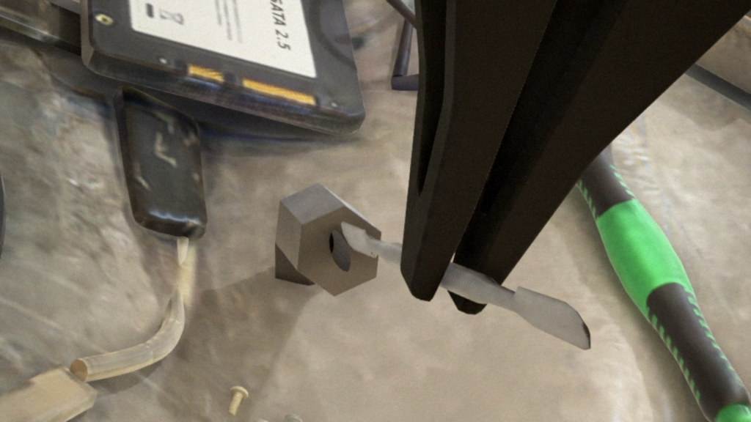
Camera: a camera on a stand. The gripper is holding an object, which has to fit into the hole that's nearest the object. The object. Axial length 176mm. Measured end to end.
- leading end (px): (344, 234)
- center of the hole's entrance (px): (339, 251)
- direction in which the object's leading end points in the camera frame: [-0.18, -0.05, 0.98]
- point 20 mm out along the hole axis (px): (354, 266)
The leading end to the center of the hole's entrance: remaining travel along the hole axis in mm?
Unclear when looking along the axis: about 0 to 25 mm. A side view would settle it.
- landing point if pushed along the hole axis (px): (344, 234)
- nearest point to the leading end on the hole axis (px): (339, 251)
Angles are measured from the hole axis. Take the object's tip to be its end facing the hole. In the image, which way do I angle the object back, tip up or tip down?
Tip up
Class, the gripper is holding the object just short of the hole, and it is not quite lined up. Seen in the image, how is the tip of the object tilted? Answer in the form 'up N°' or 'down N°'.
down 4°
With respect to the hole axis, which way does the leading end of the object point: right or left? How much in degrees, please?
1° left
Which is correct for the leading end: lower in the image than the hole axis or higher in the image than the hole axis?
higher
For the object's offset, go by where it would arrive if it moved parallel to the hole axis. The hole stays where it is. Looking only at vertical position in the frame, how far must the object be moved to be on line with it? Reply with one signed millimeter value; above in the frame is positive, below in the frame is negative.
-3 mm
